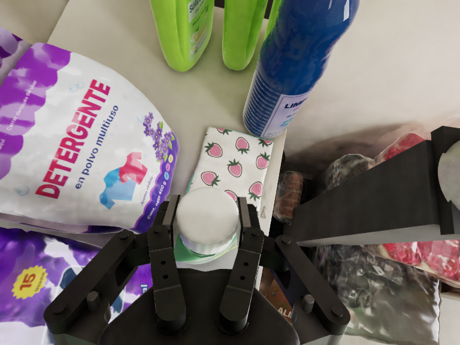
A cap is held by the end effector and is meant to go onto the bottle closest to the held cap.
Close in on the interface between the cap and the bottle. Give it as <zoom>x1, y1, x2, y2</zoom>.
<zoom>150, 160, 260, 270</zoom>
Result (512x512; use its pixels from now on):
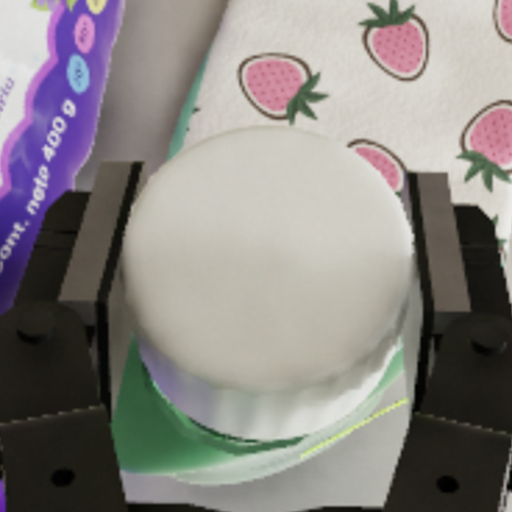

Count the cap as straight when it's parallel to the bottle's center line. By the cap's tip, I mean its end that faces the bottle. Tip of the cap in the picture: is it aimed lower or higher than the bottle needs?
lower

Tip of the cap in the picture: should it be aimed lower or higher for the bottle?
higher

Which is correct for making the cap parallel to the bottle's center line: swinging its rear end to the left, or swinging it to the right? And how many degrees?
1 degree left

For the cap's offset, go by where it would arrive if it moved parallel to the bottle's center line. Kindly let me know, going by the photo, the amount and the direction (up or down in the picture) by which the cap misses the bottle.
Up, 3.8 mm

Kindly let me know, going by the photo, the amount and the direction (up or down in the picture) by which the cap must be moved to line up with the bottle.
Down, 3.8 mm

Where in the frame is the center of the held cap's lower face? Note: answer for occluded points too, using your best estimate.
(268, 313)

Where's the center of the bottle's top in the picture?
(249, 339)

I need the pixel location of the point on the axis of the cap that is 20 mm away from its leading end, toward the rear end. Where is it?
(269, 278)

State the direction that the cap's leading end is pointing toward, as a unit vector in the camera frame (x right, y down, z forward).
[-0.08, 0.44, 0.89]

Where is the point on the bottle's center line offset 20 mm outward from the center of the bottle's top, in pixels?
(247, 329)

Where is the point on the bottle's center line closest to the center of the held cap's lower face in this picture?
(248, 336)

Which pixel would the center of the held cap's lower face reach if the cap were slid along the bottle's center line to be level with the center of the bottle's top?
(268, 316)

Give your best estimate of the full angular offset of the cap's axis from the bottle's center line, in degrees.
10
